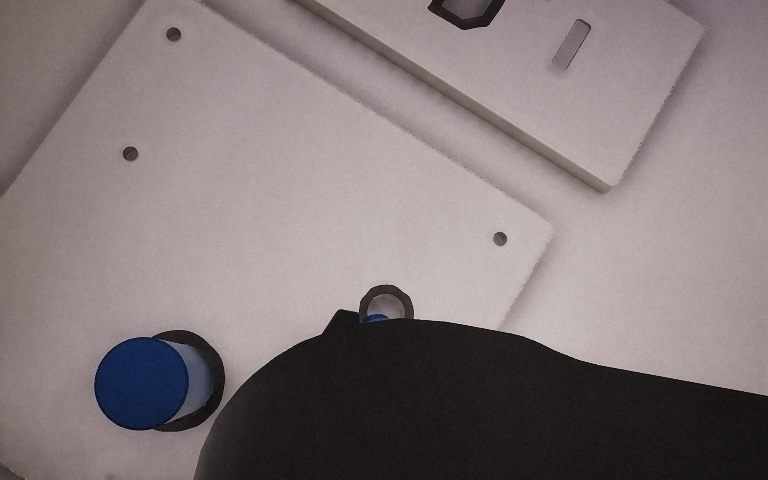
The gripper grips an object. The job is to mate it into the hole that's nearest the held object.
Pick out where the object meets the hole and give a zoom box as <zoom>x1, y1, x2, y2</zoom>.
<zoom>300, 280, 440, 420</zoom>
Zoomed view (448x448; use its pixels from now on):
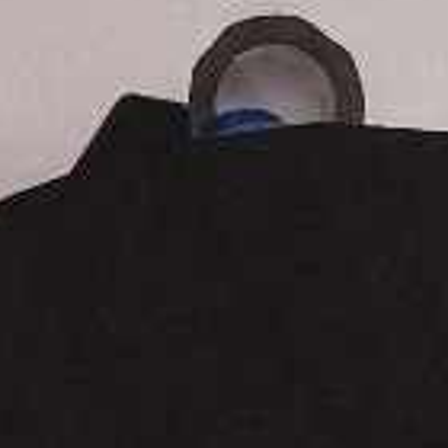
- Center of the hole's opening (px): (276, 104)
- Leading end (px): (244, 170)
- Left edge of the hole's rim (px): (214, 104)
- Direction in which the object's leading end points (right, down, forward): [-0.07, -0.06, 1.00]
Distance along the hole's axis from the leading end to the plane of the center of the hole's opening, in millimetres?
Can't tell exactly from nearly end-on: probably 6 to 26 mm. A side view would help.
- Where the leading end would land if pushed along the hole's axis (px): (222, 180)
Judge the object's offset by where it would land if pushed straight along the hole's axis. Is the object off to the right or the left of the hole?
It's off to the left.
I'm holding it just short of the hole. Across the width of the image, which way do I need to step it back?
To the right.
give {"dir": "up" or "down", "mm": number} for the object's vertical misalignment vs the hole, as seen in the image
{"dir": "down", "mm": 5.4}
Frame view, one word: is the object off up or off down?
down
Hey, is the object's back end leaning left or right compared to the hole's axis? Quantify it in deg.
Hard to tell from this view: probably between 32° left and 20° right. I'd look again from closer, or from another side.
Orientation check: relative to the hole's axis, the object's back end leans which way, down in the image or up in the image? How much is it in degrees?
Can't tell exactly from this view: somewhere between 7° up and 45° down. A closer look or another angle would help.
